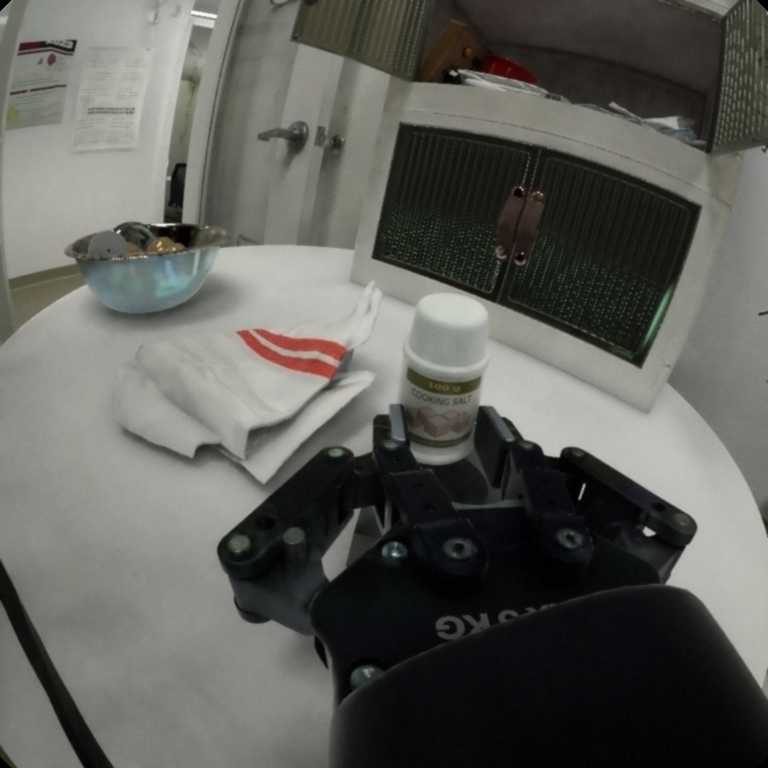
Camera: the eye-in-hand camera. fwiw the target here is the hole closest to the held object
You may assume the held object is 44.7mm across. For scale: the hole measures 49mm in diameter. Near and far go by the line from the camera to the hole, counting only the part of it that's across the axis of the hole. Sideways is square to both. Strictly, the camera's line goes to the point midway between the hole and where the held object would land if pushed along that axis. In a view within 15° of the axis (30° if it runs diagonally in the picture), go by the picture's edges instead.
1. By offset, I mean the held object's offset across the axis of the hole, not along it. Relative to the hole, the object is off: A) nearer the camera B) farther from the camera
B
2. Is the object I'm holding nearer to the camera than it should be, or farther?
It's farther than it should be.
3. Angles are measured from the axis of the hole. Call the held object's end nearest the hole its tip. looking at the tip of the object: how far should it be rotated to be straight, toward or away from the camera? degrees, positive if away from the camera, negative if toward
-9°
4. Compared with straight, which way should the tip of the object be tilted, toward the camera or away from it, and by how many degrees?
Toward the camera, 9°
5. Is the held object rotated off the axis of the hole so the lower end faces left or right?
Right
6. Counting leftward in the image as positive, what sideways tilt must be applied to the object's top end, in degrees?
-6°
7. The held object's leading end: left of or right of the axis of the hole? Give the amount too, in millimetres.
14.2 mm left
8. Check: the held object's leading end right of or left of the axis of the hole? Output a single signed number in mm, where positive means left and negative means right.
14.2
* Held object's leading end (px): x=432, y=432
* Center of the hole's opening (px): x=443, y=480
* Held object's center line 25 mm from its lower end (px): x=438, y=393
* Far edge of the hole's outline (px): x=452, y=452
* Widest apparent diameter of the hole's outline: 95 px
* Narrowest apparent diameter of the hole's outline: 64 px
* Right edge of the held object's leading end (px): x=474, y=444
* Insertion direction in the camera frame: [-0.19, 0.84, 0.51]
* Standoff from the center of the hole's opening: 18.3 mm
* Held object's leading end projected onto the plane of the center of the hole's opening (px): x=422, y=458
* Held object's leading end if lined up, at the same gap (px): x=454, y=454
